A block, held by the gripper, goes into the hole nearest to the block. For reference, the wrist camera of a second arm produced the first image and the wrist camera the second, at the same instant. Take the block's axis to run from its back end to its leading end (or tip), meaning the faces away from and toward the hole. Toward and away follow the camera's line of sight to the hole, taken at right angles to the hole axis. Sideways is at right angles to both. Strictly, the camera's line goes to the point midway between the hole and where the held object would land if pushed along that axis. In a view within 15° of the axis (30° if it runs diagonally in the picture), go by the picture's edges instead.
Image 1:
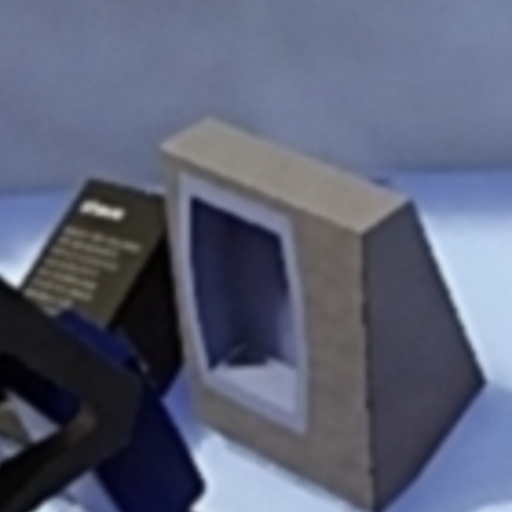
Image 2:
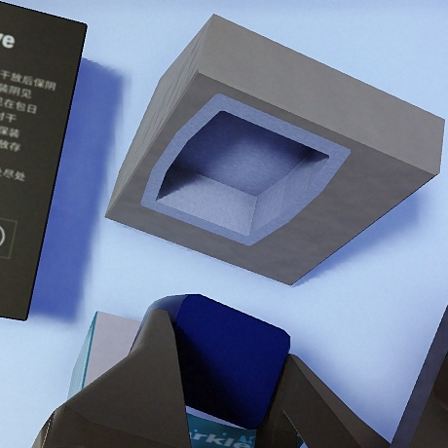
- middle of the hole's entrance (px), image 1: [241, 307]
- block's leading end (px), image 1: [139, 399]
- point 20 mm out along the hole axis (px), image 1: [187, 347]
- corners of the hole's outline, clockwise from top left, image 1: [183, 191], [287, 237], [301, 418], [203, 368]
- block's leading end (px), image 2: [215, 317]
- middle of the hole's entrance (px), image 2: [235, 180]
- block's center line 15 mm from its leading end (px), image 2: [193, 373]
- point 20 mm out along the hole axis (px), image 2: [220, 243]
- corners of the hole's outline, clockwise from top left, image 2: [212, 105], [338, 159], [254, 238], [147, 198]
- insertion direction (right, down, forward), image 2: [0.18, -0.86, 0.48]
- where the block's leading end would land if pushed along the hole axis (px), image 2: [245, 186]
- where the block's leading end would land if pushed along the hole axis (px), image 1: [251, 315]
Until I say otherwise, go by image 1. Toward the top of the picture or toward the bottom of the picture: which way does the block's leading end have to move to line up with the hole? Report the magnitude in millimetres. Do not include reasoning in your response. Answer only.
3.0 mm up
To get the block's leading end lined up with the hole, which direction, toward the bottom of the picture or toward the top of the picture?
up
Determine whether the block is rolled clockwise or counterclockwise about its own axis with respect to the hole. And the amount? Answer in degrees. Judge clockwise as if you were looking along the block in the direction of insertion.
1.7 deg counterclockwise
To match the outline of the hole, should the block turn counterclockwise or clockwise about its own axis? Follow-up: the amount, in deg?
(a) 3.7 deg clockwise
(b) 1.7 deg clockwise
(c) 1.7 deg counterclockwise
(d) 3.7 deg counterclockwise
b
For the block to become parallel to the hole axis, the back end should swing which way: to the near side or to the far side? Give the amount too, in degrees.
14.0 deg to the near side
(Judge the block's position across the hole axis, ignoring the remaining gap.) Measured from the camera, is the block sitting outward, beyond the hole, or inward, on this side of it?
Inward
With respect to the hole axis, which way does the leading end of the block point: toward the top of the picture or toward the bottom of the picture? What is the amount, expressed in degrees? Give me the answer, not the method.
8.4 deg up
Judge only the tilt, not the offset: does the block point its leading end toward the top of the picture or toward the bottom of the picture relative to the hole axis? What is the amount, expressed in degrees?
8.4 deg up
